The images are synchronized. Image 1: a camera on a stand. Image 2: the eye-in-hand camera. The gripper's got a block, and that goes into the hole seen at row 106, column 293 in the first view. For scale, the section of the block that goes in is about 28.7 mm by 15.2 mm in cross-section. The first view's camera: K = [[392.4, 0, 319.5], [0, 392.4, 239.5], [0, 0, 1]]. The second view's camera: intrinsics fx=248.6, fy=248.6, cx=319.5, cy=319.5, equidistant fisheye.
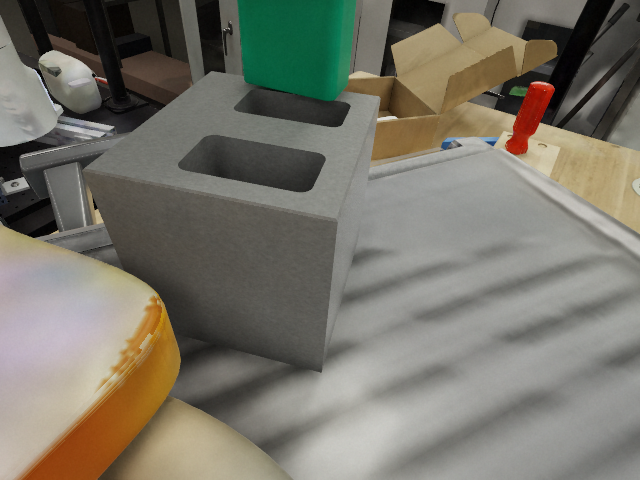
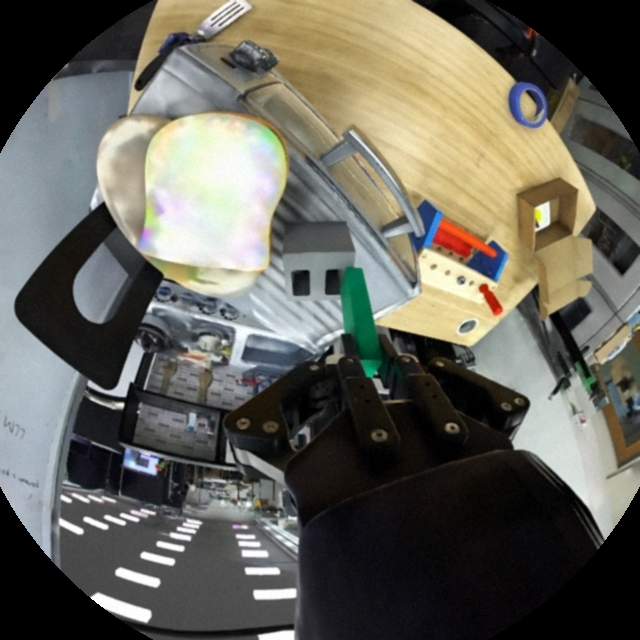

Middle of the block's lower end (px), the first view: (296, 82)
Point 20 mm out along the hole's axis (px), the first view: (293, 25)
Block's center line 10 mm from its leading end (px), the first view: (296, 47)
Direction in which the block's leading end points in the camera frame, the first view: [-0.05, 0.71, 0.71]
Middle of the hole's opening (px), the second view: (334, 282)
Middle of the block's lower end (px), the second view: (350, 280)
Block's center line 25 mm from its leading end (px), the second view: (354, 300)
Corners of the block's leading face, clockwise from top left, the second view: (345, 266), (363, 268), (355, 292), (339, 291)
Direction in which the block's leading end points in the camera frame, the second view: [-0.02, -0.76, 0.65]
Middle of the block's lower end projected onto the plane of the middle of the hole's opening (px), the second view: (350, 279)
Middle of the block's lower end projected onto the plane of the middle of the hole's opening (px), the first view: (296, 85)
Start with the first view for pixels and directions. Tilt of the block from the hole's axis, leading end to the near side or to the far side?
Far side
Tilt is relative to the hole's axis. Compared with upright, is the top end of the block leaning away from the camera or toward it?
toward
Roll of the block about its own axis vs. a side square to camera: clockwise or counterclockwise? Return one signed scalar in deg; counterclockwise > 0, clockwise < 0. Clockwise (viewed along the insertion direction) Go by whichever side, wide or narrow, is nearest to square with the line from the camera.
-24
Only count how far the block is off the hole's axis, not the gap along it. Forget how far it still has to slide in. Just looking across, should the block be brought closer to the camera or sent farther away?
closer
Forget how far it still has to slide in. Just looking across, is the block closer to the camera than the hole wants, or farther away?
farther away
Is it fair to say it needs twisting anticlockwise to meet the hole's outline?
Yes
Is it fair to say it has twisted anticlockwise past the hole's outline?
No
